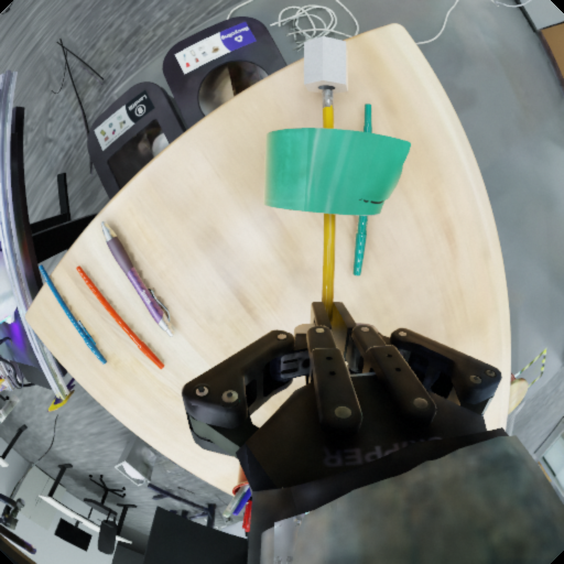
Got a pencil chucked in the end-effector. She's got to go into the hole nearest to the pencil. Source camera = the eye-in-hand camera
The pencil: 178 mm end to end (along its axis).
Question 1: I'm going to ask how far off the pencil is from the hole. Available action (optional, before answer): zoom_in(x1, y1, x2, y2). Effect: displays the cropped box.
zoom_in(280, 30, 400, 150)
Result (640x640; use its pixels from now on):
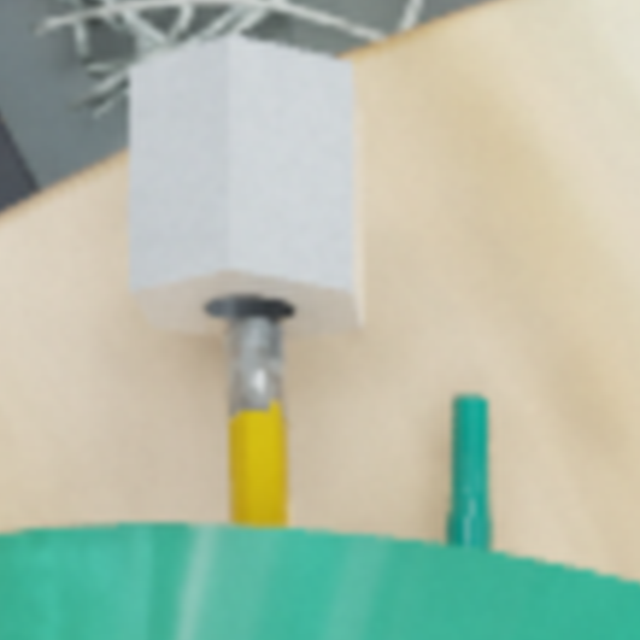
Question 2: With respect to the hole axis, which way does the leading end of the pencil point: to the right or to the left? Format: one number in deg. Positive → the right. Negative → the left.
-2.7
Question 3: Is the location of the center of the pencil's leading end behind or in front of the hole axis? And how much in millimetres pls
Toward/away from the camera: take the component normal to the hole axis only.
Can't tell exactly from this view: somewhere between 9 mm in front and 2 mm behind. A closer look or another angle would help.
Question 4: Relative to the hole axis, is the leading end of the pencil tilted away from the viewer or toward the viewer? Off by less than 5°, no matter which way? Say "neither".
Away
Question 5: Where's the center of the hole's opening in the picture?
(248, 309)
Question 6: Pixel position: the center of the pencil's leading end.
(254, 332)
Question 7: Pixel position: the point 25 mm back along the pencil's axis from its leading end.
(260, 489)
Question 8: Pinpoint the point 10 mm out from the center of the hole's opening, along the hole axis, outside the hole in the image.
(247, 376)
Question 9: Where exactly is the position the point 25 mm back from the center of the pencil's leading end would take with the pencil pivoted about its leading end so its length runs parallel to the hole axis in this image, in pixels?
(251, 506)
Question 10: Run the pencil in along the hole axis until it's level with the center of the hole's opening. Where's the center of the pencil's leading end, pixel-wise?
(254, 308)
